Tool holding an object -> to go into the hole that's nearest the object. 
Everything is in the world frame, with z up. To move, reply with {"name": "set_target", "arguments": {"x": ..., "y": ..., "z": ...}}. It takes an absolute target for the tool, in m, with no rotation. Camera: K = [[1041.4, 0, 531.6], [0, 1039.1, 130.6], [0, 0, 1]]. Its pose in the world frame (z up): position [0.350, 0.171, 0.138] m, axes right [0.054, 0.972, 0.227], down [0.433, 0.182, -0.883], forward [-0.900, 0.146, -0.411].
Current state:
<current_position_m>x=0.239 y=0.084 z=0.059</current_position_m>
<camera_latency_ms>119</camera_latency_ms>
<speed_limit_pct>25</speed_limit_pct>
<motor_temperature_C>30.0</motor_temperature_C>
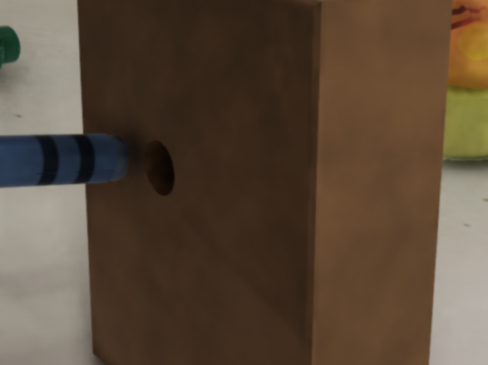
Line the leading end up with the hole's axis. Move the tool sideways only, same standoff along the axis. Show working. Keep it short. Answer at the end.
Now at x=0.239 y=0.084 z=0.059
Move by x=0.005 y=0.005 z=0.001
x: 0.239 + 0.005 = 0.244
y: 0.084 + 0.005 = 0.089
z: 0.059 + 0.001 = 0.060
So: {"name": "set_target", "arguments": {"x": 0.244, "y": 0.089, "z": 0.060}}
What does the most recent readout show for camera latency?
119 ms
